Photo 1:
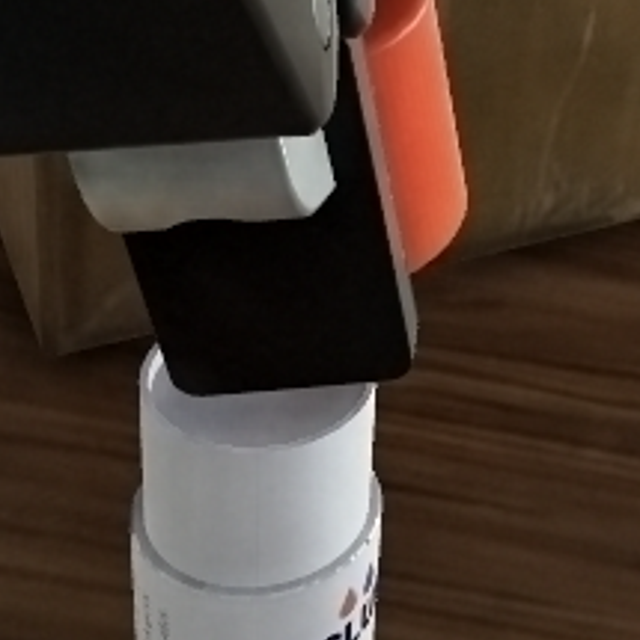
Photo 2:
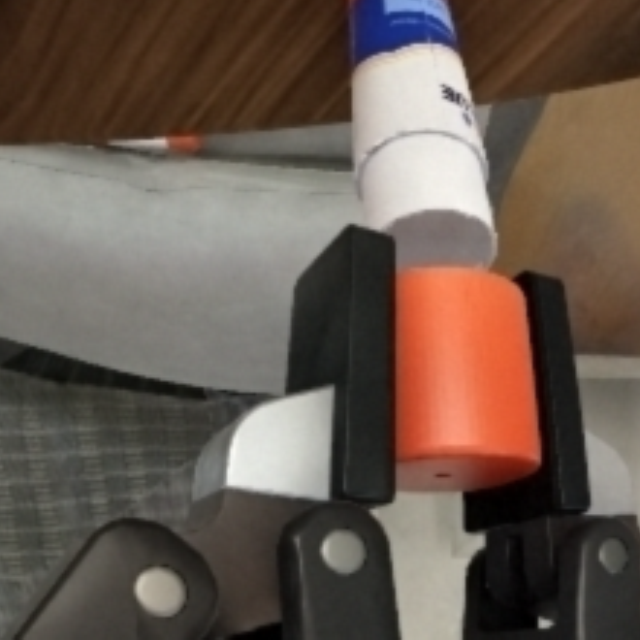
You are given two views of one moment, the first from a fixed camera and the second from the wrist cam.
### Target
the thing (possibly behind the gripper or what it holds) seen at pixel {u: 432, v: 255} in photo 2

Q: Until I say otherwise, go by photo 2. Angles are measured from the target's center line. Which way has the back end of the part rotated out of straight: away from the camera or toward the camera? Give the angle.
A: Away from the camera, 11°
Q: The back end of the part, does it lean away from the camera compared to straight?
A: Yes
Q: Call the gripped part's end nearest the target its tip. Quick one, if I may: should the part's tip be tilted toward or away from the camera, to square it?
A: Away
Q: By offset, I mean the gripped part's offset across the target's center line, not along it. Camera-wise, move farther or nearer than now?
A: Farther
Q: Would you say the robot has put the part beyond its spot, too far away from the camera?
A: No
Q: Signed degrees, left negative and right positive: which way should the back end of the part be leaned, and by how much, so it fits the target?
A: +4°
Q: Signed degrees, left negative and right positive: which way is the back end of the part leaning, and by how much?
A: -4°
